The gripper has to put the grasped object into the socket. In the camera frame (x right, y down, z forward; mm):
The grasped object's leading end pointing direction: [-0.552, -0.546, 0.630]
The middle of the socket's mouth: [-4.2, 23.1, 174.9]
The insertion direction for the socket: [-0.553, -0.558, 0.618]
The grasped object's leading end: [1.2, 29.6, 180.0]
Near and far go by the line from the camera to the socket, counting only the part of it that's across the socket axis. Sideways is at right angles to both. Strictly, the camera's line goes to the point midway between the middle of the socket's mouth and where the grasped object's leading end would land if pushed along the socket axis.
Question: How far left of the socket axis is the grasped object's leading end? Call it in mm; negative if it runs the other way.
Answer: 0

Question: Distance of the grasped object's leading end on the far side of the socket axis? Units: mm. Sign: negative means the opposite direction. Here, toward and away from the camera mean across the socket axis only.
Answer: 9

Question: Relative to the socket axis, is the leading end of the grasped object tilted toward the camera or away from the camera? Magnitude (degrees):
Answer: Away, 1°
